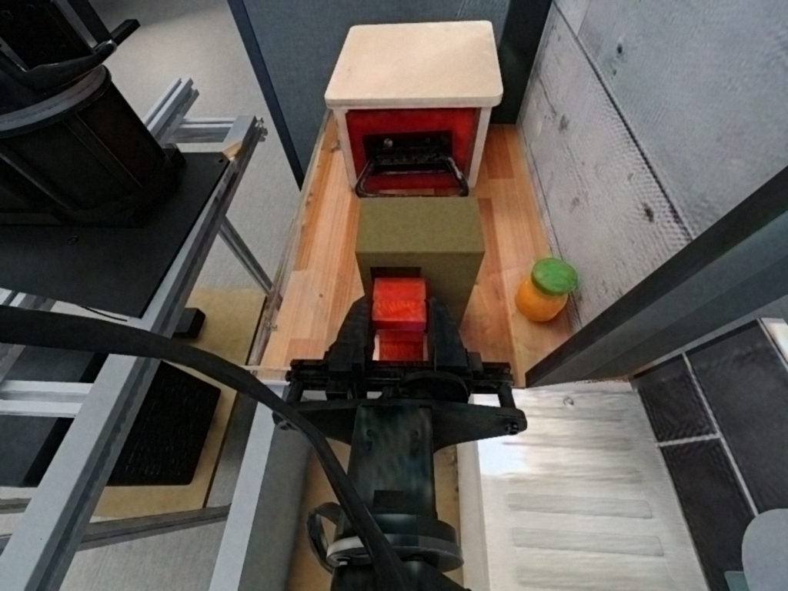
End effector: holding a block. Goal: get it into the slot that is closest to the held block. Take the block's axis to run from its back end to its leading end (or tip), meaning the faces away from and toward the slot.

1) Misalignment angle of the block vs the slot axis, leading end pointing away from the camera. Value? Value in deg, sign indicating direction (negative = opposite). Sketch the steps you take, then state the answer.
If it were straight, the block would be seen about 61° from end-on
It's seen about 54° from end-on
Its back end leans 61 - 54 = 7° towards the camera, so its leading end points away from the camera
Answer: +7

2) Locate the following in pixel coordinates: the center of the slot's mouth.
[397, 294]

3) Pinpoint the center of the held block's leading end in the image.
[401, 308]

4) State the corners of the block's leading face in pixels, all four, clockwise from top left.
[375, 276], [425, 277], [422, 333], [382, 332]

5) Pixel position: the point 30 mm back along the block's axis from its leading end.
[399, 349]

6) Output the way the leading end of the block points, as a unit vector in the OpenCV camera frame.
[0.04, -0.79, 0.62]

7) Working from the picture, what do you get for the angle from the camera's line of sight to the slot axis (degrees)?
59 degrees

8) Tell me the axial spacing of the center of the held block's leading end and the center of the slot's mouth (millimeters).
8.2 mm

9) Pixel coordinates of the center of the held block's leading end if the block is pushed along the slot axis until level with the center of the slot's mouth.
[401, 297]

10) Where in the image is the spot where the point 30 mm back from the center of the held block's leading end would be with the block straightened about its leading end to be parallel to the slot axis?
[400, 352]
